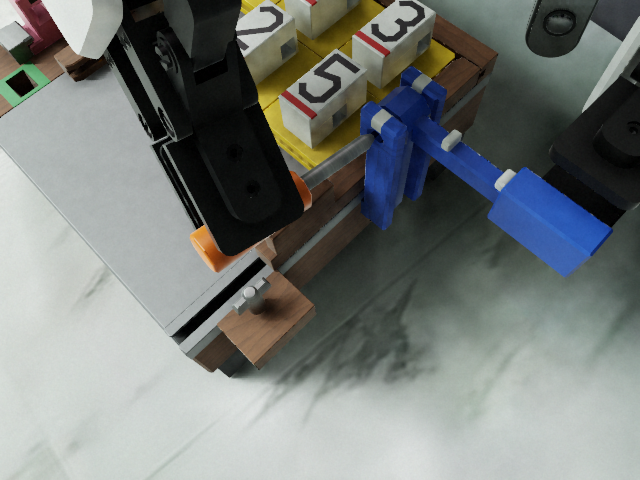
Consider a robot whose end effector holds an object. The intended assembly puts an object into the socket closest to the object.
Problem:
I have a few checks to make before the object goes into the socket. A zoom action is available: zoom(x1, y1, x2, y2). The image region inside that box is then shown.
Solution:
zoom(310, 90, 410, 190)
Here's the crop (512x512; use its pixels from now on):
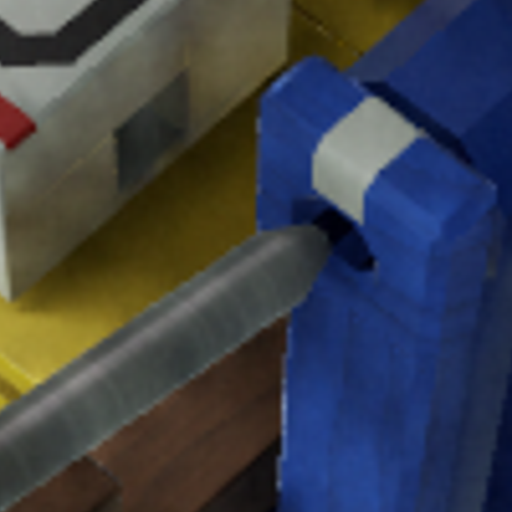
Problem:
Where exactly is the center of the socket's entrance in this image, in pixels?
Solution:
x=334, y=244
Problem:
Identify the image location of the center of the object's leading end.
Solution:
x=319, y=239
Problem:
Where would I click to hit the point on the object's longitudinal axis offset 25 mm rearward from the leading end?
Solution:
x=62, y=418
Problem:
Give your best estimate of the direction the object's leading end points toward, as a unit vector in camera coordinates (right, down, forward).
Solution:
[0.77, -0.57, 0.29]
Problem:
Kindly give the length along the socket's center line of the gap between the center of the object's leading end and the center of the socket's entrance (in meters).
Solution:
0.0021 m
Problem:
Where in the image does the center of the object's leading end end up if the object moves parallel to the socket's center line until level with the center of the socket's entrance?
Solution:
x=339, y=221
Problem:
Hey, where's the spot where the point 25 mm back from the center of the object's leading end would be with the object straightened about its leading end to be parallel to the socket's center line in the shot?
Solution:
x=82, y=450
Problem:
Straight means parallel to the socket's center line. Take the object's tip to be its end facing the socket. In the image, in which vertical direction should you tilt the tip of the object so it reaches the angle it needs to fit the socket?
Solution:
Up
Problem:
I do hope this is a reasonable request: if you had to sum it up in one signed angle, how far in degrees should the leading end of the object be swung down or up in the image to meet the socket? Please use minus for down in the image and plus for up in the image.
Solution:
+6°
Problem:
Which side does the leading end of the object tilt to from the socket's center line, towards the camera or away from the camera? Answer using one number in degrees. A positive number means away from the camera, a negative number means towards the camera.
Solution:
2
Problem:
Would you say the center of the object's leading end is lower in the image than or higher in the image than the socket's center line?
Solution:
Higher
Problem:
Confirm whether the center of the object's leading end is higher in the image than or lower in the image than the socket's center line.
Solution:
Higher
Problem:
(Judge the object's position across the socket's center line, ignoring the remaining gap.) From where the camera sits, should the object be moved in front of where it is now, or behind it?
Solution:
behind
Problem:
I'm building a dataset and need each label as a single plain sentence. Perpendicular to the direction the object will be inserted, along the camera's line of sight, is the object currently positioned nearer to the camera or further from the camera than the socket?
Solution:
It is positioned nearer to the camera.
